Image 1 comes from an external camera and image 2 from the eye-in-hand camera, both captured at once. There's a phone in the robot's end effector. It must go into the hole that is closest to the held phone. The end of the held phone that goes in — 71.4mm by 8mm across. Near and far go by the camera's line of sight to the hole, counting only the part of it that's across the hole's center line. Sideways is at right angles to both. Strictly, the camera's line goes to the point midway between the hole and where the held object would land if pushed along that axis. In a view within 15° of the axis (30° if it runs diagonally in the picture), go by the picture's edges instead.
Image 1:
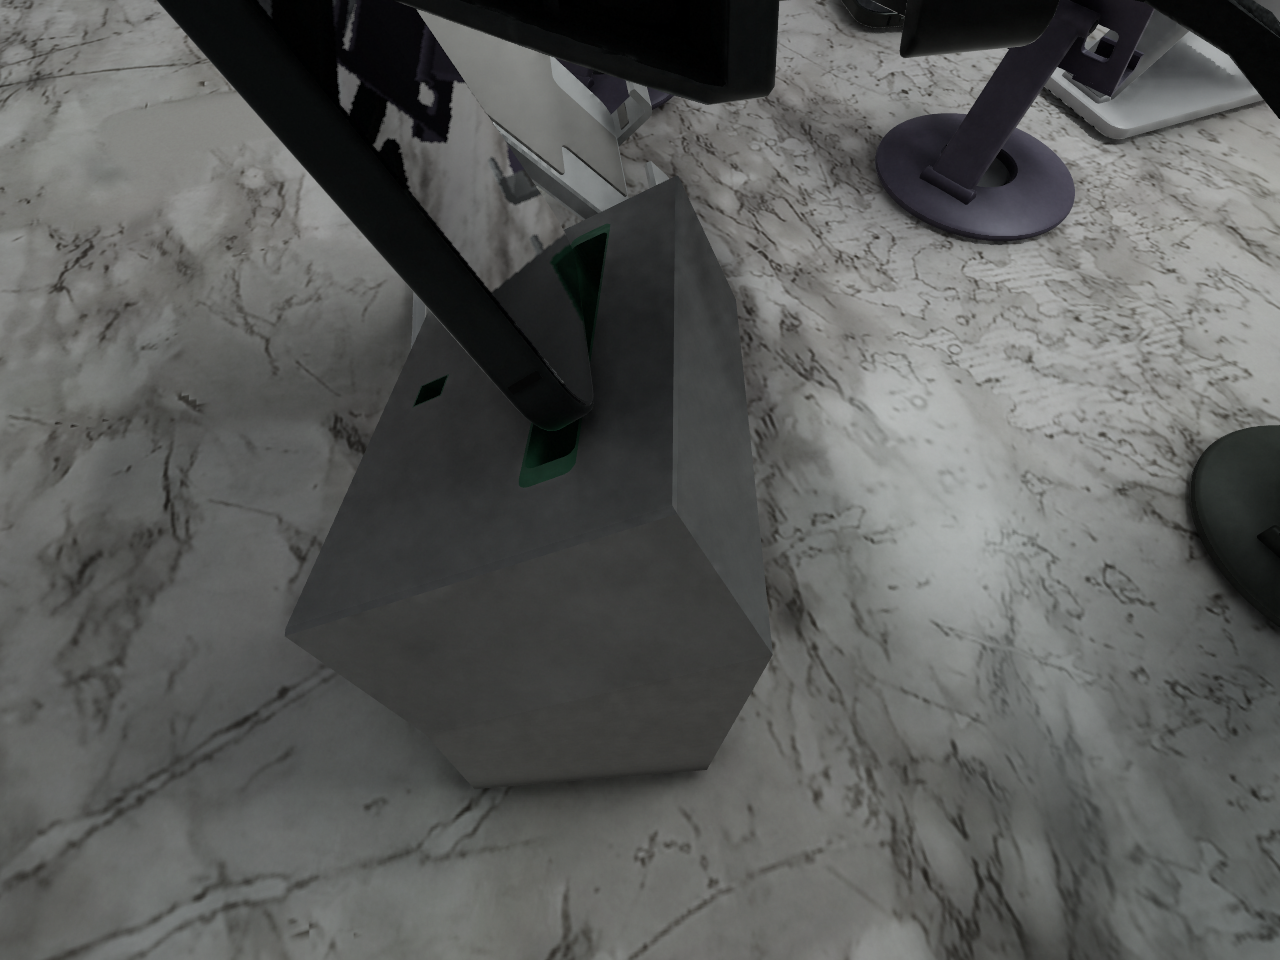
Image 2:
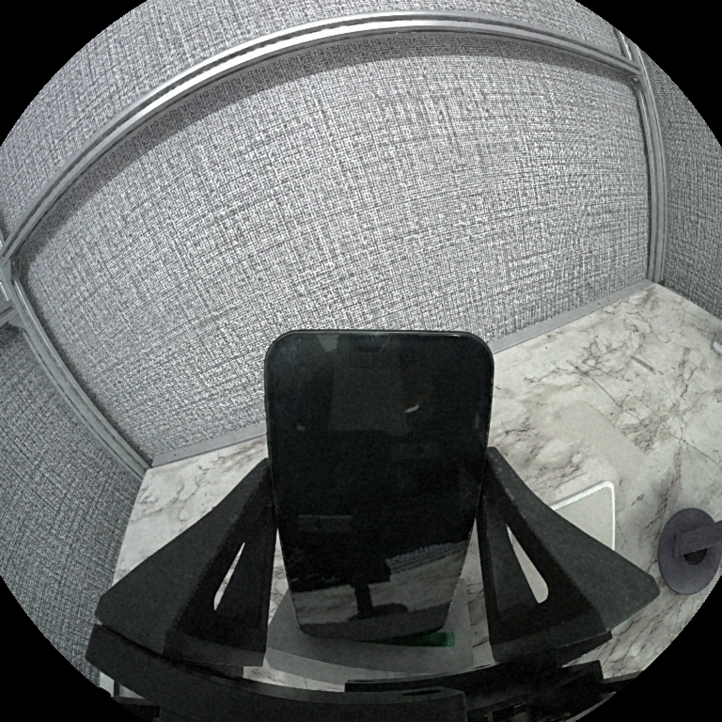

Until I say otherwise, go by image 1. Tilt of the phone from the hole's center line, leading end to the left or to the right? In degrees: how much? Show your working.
Leading end at [570, 332]
50 mm back along its center line: [375, 75]
If it were straight, that would be at [392, 63]
The difference has a component of 20.3 px to the left
At about 6.97 px/mm, that's 20.3 / 6.97 = 2.9 mm
Its tail end leans asin(2.9 / 50) = 3° that way, so its leading end points to the right
=> right, 3 deg
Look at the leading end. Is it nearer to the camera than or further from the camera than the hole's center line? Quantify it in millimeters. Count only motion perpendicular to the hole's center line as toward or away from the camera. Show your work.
Image 1: leading end at [570, 332], hole at [572, 329]
Image 2: leading end at [371, 635], hole at [375, 636]
Let g be the gap along the axis, d the offset away from image 1's camera, and s the offset to the right in image 1
s ≈ -0.7 mm
In image 1 it looks -0.1 mm out along the axis: 0.9 g + 0.43 d = -0.1
In image 2 it looks -1.9 mm across the axis (right is positive): 0.94 d + 0.35 s = -1.9
Solving: g = 0.7 mm, d = -1.8 mm
=> nearer, 1.8 mm
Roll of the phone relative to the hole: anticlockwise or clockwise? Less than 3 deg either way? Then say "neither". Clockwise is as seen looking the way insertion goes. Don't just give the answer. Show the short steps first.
Across its leading end, its midline runs from [552, 343] to [587, 322]
Matched to the hole, that would run from [552, 341] to [587, 324]
So it's rolled about 10° anticlockwise
=> anticlockwise
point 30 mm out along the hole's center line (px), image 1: [478, 186]
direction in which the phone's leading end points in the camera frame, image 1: [0.50, 0.62, 0.61]
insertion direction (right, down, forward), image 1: [0.45, 0.65, 0.61]
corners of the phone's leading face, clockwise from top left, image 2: [313, 628], [428, 625], [431, 636], [311, 639]
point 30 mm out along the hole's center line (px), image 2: [378, 608]
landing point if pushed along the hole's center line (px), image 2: [371, 636]
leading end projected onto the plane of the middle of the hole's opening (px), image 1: [571, 335]
